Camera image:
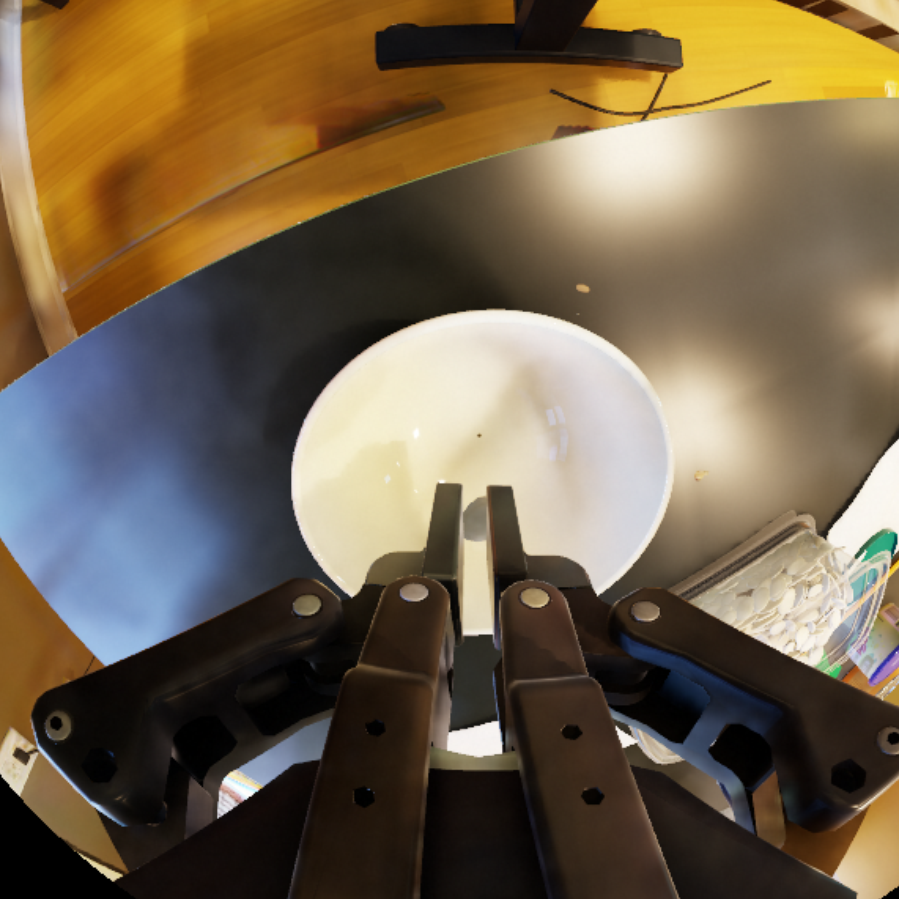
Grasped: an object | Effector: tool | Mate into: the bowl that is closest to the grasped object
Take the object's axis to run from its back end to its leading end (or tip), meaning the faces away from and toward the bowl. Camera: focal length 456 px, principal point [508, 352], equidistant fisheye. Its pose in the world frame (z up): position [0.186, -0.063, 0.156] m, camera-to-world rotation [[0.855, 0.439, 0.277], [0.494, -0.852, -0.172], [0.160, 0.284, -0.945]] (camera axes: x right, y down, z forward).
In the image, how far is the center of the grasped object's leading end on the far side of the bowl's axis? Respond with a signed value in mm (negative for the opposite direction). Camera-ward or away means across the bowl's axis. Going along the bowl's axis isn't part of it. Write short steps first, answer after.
Leading end at [480, 516], bowl at [491, 511]
Gap along the axis ≈ 7.9 mm
Pushed straight in, it lands at [477, 499]
Its miss has a component of 14.7 px toward the camera
Scale that way ≈ 2.82 px/mm
Offset = 14.7 / 2.82 = 5.2 mm
Answer: -5.2
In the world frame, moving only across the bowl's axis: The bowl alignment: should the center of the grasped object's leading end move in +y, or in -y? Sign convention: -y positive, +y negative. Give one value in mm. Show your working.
Move right ≈ 3.2 mm, along [0.79, 0.61, 0.00]
Move away from the camera ≈ 5.2 mm, along [0.61, -0.79, 0.00]
y: 3.2 × 0.61 + 5.2 × -0.79 = -2.2 mm
Answer: 2.2
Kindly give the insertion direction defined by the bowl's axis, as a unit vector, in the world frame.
[0.00, 0.00, -1.00]
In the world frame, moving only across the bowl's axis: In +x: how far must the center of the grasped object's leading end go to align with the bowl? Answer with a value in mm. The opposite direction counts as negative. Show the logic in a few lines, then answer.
Move right ≈ 3.2 mm, along [0.79, 0.61, 0.00]
Move away from the camera ≈ 5.2 mm, along [0.61, -0.79, 0.00]
x: 3.2 × 0.79 + 5.2 × 0.61 = 5.7 mm
Answer: 5.7
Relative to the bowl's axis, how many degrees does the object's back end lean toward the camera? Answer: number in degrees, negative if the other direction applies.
-17
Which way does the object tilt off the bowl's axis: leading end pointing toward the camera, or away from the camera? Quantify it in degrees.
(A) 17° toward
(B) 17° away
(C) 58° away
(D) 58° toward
A
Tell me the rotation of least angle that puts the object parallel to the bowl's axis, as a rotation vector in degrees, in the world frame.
[-16, -7, 0]
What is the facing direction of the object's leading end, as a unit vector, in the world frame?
[-0.12, 0.28, -0.95]
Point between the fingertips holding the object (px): [481, 516]
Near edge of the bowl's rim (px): [457, 325]
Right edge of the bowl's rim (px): [668, 469]
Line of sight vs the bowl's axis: 37°
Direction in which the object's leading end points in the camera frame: [-0.12, -0.56, 0.82]
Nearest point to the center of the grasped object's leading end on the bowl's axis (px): [495, 528]
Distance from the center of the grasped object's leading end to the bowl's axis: 6.1 mm
